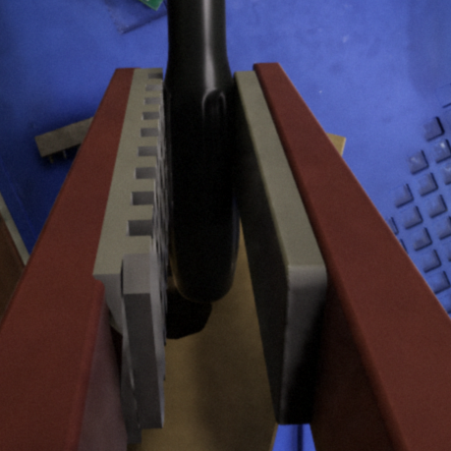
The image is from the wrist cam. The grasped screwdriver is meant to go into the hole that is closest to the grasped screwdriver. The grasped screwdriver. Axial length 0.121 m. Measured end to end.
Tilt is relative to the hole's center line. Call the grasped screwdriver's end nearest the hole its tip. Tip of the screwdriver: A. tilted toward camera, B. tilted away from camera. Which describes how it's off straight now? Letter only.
A

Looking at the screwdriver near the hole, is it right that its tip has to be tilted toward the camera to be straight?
No

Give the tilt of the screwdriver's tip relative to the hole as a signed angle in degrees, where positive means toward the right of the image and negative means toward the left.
+7°

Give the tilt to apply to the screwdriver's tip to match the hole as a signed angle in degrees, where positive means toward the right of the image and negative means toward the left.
-7°

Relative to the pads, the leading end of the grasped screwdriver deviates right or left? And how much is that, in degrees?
0 deg

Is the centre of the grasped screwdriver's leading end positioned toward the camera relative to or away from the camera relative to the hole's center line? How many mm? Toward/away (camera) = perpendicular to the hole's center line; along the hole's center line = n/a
away, 2.9 mm

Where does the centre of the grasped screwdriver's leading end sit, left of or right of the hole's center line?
right

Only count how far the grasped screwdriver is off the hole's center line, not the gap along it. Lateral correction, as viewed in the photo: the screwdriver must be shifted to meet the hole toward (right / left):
Left

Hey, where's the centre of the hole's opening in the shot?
(172, 305)

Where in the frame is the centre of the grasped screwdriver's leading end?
(204, 288)

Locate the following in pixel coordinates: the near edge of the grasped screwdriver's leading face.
(202, 309)

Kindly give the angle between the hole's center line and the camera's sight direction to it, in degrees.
42 deg

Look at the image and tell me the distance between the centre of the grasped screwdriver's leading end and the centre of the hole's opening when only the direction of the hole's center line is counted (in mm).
1.7 mm

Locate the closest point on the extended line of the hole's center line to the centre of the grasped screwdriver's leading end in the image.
(173, 298)

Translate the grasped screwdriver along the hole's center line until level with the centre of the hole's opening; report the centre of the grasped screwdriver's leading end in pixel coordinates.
(203, 295)

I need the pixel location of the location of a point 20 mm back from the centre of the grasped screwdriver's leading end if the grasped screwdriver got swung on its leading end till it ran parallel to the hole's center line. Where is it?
(216, 190)
